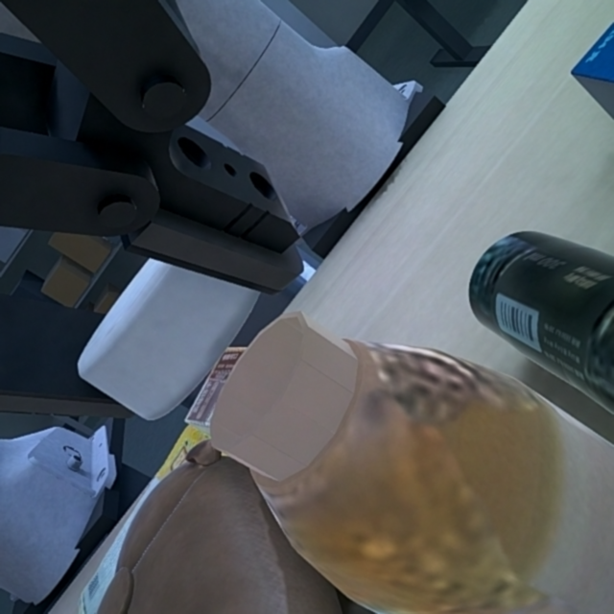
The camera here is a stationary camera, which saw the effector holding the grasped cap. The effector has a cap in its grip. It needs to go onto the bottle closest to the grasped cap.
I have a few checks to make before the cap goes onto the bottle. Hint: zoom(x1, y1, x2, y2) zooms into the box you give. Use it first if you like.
zoom(40, 220, 410, 590)
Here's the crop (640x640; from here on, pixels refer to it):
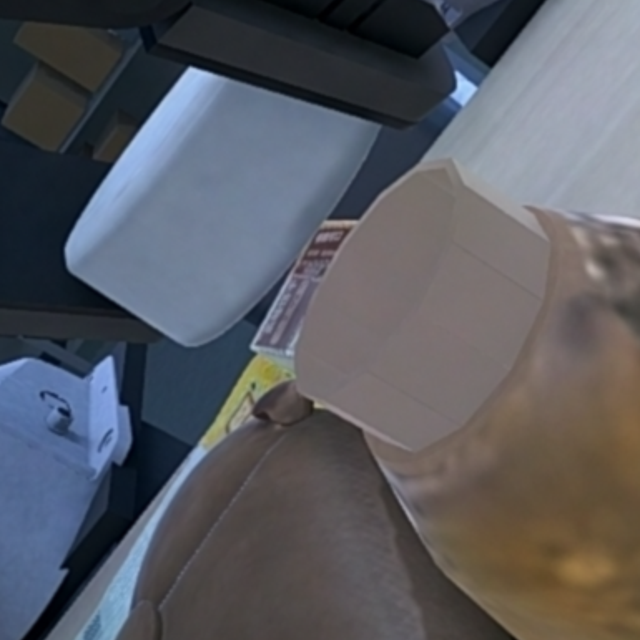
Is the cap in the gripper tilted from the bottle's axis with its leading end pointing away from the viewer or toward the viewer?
Toward
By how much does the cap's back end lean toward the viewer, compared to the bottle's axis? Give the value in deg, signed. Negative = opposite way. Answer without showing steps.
-4
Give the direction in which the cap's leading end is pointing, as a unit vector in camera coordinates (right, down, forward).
[0.75, 0.59, 0.29]
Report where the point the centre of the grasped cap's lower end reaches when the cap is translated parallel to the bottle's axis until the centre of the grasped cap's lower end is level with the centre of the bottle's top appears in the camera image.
[382, 264]
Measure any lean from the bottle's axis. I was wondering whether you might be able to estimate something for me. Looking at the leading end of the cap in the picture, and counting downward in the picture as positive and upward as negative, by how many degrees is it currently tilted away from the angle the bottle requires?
+4°
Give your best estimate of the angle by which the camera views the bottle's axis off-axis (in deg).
68 degrees
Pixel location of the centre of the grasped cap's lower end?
[288, 205]
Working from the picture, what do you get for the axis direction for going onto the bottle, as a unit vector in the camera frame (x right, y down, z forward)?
[0.76, 0.53, 0.37]
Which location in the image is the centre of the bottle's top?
[373, 273]
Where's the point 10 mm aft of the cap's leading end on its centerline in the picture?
[217, 154]
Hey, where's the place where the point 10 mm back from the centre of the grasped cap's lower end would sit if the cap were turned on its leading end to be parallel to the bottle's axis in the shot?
[215, 159]
